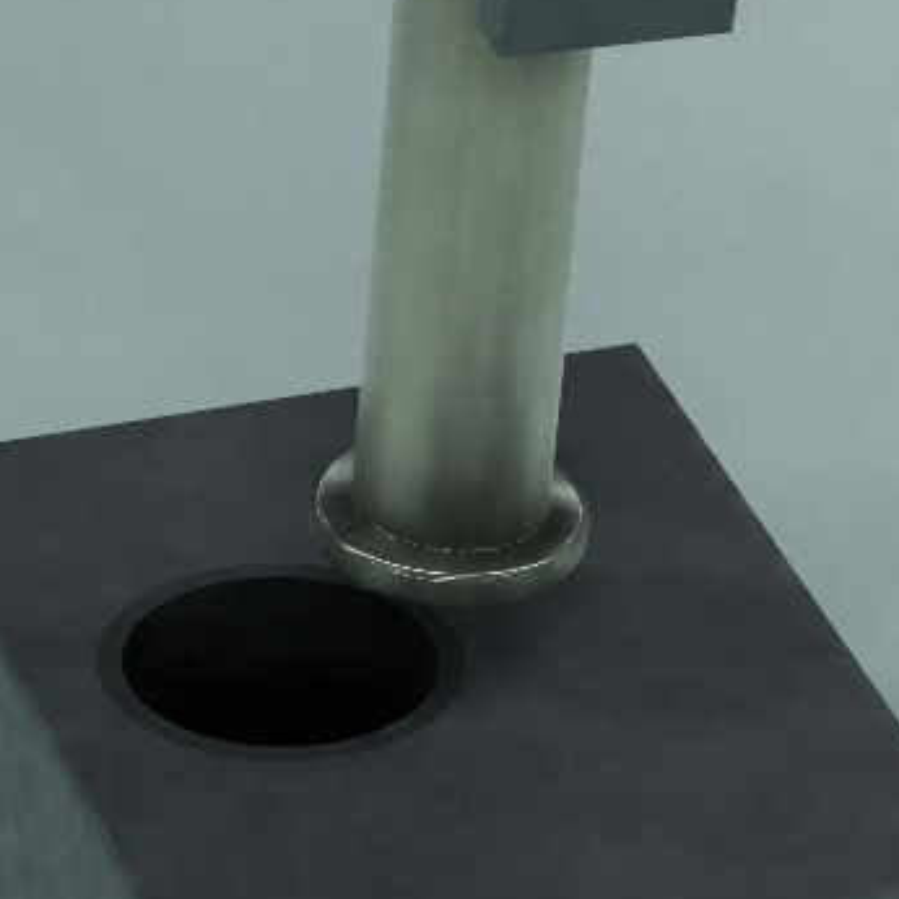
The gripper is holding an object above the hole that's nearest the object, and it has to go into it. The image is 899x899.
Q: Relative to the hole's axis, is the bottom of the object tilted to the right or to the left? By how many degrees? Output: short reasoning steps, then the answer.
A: Bottom at (447, 534)
30 mm back along its center line: (481, 152)
If it were straight, that would be at (457, 146)
The difference has a component of 24.1 px to the right
At about 15.16 px/mm, that's 24.1 / 15.16 = 1.6 mm
Its upper end leans asin(1.6 / 30) = 3° that way, so its bottom points to the left
Answer: left, 3 degrees
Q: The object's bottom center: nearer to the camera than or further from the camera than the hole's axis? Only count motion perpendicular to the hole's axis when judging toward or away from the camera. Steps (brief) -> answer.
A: Bottom at (447, 534), hole at (280, 660)
Gap along the axis ≈ 8.3 mm
Pushed straight in, it lands at (444, 637)
Its miss has a component of 26.6 px further from the camera
Scale that way ≈ 7.85 px/mm
Offset = 26.6 / 7.85 = 3.4 mm
Answer: further
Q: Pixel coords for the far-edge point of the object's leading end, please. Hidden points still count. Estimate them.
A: (447, 459)
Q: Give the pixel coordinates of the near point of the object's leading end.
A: (446, 610)
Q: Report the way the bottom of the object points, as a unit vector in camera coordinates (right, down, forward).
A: [-0.06, 0.82, 0.57]
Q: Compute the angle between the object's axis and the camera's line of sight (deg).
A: 57 degrees
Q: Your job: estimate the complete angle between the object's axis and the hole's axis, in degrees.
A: 3 degrees
